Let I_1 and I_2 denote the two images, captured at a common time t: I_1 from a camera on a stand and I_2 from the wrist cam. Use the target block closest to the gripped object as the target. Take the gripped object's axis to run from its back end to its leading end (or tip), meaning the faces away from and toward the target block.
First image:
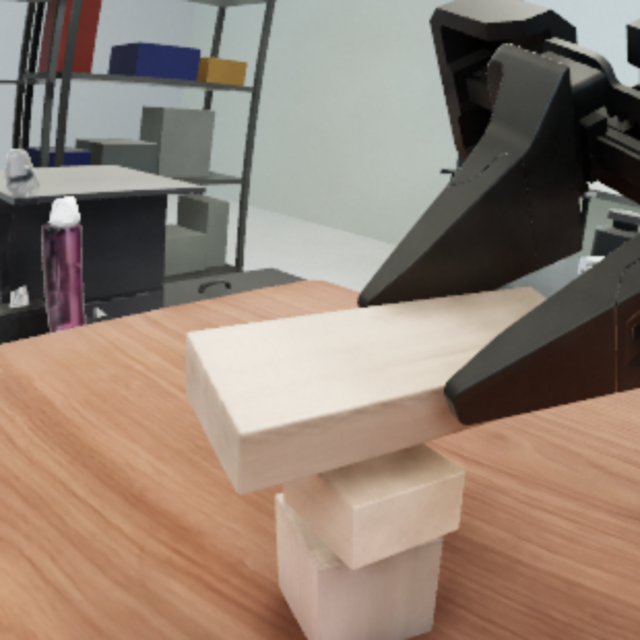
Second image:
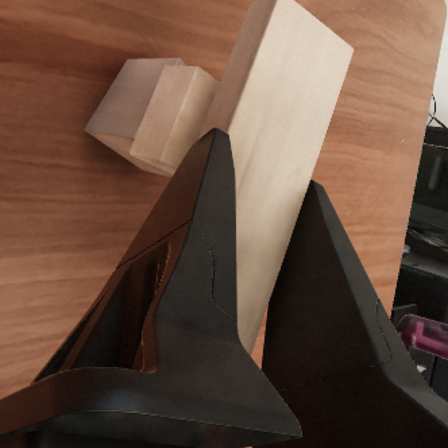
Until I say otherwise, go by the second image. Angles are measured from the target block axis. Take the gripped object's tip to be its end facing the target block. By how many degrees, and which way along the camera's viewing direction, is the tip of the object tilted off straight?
12.6° away from the camera

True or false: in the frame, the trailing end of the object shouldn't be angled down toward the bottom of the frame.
False

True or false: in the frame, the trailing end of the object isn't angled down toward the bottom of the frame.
True

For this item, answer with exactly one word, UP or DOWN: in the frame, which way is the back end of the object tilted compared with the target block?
UP

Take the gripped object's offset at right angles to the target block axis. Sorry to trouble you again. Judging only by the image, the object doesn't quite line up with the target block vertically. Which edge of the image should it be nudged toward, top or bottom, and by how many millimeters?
Top, 10 mm
